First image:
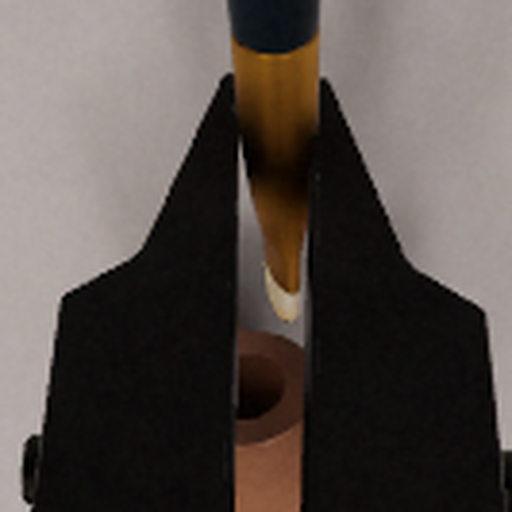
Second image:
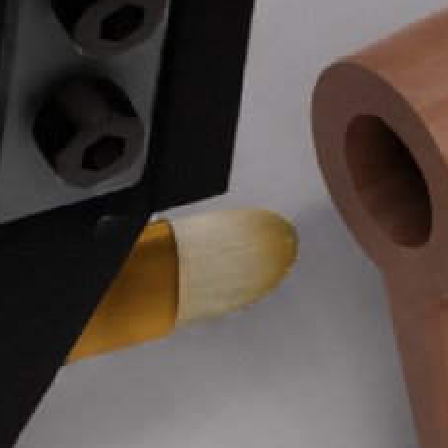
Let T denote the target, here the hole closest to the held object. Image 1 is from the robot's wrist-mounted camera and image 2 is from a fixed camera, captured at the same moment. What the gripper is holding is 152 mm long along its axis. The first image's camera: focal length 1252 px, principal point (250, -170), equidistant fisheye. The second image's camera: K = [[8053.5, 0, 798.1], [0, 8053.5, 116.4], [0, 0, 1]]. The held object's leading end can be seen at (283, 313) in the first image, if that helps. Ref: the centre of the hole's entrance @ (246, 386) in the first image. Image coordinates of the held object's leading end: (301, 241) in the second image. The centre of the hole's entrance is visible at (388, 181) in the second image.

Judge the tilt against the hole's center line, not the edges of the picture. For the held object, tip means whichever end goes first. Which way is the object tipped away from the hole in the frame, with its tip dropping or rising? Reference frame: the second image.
dropping

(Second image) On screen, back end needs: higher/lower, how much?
Lower, 11°

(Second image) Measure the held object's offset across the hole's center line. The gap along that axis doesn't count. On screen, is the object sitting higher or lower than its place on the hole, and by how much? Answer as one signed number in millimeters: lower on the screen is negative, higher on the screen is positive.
-1 mm

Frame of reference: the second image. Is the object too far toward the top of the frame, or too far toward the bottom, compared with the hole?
Too far toward the bottom

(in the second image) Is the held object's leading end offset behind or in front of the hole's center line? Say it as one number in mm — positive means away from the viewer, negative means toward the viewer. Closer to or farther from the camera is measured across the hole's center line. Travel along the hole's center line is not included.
+9

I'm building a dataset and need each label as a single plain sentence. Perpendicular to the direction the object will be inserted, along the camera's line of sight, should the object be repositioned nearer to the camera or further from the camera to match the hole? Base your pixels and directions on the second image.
It should be repositioned nearer to the camera.

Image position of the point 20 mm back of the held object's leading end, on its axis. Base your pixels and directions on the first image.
(280, 202)

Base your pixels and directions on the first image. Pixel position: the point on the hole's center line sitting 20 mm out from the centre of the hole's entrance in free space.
(210, 262)

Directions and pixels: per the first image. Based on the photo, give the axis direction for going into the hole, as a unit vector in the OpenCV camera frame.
[0.16, 0.87, 0.46]

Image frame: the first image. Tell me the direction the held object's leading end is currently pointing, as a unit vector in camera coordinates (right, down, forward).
[0.04, 0.81, 0.58]

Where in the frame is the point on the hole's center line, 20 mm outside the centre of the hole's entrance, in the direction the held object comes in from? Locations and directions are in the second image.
(110, 320)

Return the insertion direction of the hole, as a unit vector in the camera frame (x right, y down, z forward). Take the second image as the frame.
[0.77, -0.39, 0.50]

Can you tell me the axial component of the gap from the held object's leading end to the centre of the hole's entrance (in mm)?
2

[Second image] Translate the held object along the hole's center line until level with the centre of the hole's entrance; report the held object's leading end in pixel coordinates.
(334, 225)

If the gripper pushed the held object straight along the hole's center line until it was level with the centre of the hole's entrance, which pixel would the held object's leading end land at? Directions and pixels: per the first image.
(286, 327)

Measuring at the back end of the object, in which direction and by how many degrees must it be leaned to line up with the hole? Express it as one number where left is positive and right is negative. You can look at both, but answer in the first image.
+6°

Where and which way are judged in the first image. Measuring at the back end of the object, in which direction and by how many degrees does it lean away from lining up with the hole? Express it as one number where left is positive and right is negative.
-6°
